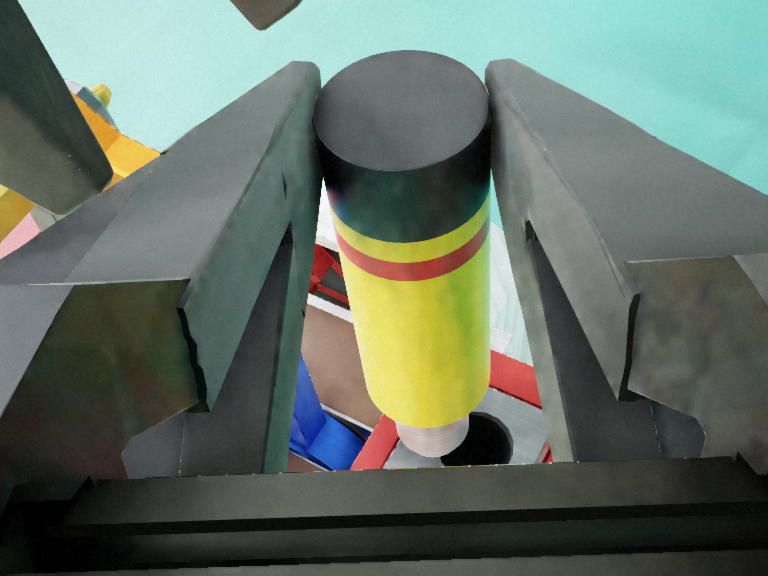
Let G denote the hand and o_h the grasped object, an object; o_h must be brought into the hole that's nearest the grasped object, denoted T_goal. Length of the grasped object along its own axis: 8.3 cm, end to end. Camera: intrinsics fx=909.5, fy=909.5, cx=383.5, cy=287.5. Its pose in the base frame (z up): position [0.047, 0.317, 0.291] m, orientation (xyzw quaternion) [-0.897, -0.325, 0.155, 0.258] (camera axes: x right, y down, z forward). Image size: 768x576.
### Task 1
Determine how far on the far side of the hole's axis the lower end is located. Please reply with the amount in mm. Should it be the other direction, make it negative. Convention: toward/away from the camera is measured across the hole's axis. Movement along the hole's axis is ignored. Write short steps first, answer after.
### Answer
Lower end at [433, 430], hole at [475, 445]
Gap along the axis ≈ 2.8 mm
Pushed straight in, it lands at [434, 436]
Its miss has a component of 12.9 px away from the camera
Scale that way ≈ 4.69 px/mm
Offset = 12.9 / 4.69 = 2.8 mm
So: 2.8
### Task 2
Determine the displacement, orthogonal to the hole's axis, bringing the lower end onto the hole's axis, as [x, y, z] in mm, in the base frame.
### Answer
[7.5, 3.6, 0.0]
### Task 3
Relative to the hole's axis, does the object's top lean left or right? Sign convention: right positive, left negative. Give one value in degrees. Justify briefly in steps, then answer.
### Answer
Lower end at [433, 430]
50 mm back along its center line: [417, 272]
If it were straight, that would be at [410, 285]
The difference has a component of 7.6 px right
At about 6.65 px/mm, that's 7.6 / 6.65 = 1.1 mm
Its top leans asin(1.1 / 50) = 1° that way, so its lower end points left
So: 1
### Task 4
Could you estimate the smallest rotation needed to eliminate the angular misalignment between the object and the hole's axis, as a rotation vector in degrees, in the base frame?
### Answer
[3, 1, 0]
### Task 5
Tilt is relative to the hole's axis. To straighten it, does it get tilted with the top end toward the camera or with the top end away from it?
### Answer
Top toward
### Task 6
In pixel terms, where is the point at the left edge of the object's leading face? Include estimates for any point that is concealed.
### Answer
[400, 433]
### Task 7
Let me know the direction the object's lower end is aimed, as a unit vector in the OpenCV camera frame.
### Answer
[0.09, 0.60, 0.79]
